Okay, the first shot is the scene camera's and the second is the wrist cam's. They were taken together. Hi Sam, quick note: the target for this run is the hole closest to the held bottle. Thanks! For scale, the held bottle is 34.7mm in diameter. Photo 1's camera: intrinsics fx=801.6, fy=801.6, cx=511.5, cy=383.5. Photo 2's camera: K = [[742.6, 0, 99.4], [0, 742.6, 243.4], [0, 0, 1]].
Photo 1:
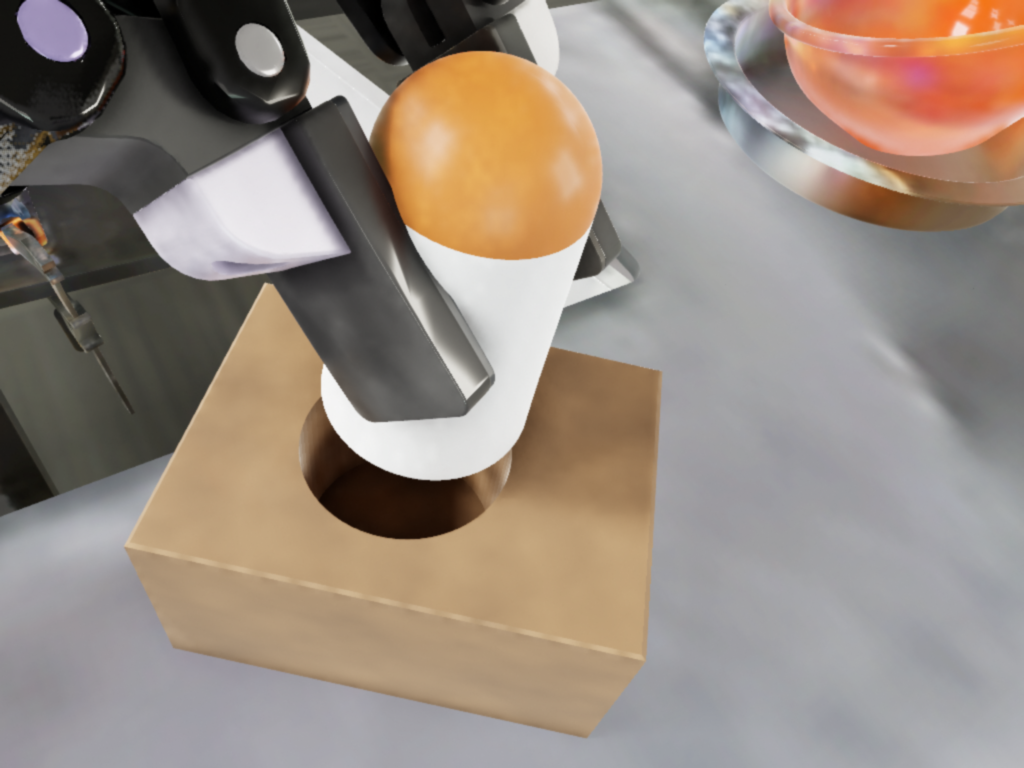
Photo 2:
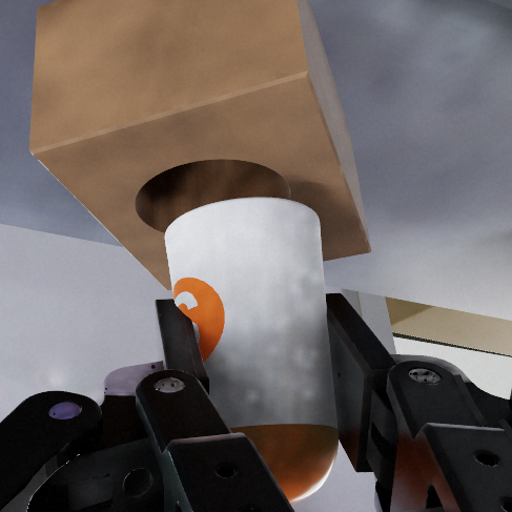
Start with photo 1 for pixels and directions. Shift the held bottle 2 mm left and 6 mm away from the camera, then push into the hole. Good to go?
Not yet. That move goes the wrong way. Tilt the held bottle's back end 5.5 degrees left, pivoting on its leading end. Move the held bottle 2 mm left and 6 mm toward the camera. Then guide it straight in.

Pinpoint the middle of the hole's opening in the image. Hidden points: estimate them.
[407, 444]

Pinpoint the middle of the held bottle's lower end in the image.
[426, 392]

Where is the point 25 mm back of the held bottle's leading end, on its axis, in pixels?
[453, 291]

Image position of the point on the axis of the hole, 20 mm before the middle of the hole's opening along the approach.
[413, 370]

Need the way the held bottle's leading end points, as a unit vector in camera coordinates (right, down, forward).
[-0.24, 0.59, 0.77]

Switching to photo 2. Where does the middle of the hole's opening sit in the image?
[211, 202]

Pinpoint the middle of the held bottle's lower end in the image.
[240, 229]

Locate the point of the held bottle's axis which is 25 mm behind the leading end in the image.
[252, 335]

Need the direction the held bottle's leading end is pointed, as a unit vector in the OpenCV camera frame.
[-0.03, -0.92, 0.38]

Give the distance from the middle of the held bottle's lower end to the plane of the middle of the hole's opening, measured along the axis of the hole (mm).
8

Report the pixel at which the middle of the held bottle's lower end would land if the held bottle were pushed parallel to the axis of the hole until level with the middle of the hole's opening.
[237, 199]

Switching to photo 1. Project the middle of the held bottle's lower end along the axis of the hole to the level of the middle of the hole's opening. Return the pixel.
[423, 419]
